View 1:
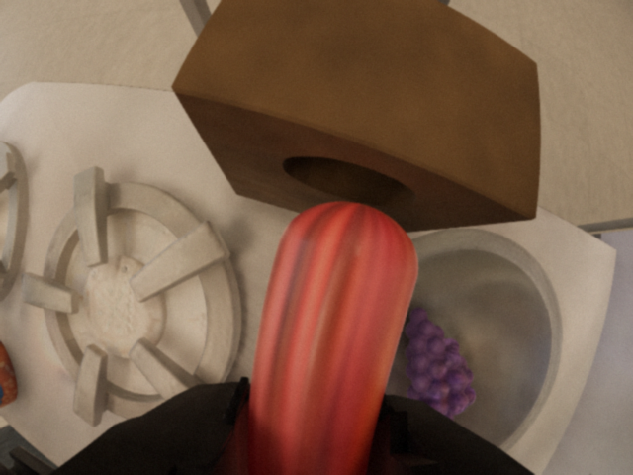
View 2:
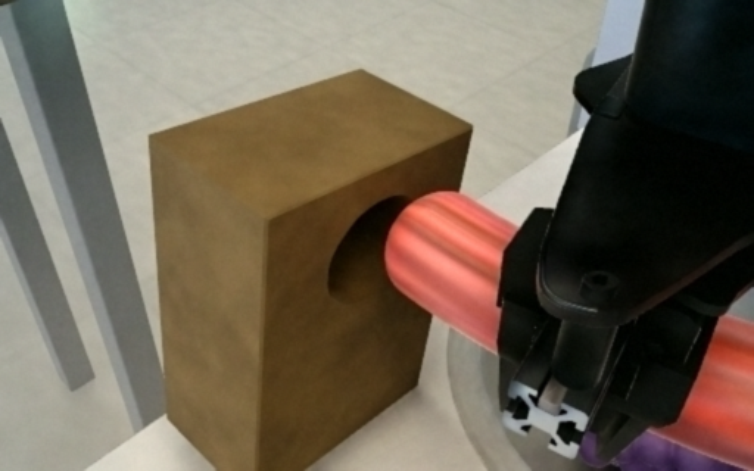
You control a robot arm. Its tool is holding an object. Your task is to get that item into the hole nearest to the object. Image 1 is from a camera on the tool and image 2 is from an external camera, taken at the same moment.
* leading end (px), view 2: (393, 231)
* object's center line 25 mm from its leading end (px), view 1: (337, 335)
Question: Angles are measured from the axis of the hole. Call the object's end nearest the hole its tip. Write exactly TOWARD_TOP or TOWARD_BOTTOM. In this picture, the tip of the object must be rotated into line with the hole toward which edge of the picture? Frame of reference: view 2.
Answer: TOWARD_TOP
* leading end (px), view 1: (344, 202)
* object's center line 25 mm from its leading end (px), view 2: (493, 274)
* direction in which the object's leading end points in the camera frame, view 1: [0.05, -1.00, 0.05]
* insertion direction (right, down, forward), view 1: [0.27, -0.96, 0.07]
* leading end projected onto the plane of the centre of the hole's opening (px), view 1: (353, 171)
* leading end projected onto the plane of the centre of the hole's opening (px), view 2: (373, 219)
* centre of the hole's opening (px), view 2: (374, 250)
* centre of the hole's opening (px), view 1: (348, 184)
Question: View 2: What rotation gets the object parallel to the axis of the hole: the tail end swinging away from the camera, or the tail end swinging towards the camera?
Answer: towards
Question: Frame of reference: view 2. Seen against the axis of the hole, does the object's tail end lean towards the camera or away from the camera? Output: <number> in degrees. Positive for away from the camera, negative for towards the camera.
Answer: +9
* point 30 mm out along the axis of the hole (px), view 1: (311, 315)
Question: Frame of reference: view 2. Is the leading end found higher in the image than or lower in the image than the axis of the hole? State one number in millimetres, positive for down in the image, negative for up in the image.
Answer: -6.2
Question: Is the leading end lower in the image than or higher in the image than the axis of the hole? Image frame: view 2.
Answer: higher
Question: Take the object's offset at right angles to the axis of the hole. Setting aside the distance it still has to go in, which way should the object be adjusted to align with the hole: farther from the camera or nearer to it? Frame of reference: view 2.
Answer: Farther
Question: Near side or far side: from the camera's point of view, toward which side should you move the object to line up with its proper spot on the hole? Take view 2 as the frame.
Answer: Far side
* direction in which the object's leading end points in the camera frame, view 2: [-0.86, -0.37, 0.36]
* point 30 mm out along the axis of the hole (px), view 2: (471, 315)
